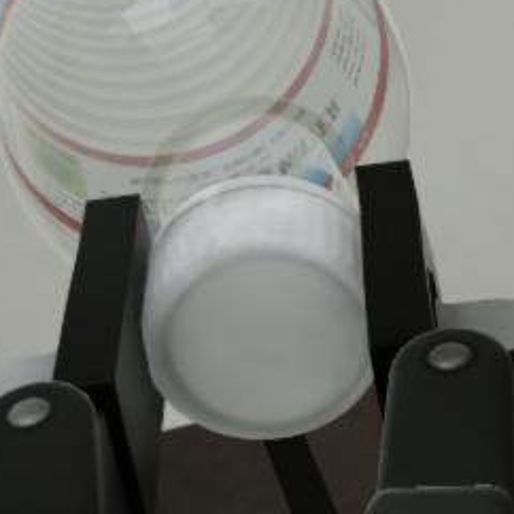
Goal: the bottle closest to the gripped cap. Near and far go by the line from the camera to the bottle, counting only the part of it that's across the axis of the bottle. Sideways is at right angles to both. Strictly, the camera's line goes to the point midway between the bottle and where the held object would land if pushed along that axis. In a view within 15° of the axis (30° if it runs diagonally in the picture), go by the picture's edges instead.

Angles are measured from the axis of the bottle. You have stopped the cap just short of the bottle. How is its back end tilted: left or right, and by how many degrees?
Left, 13°
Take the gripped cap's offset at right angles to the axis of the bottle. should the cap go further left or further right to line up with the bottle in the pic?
further right
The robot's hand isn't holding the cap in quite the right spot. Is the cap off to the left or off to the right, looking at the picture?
It's off to the left.
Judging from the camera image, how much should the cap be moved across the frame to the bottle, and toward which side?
2.3 mm toward the right
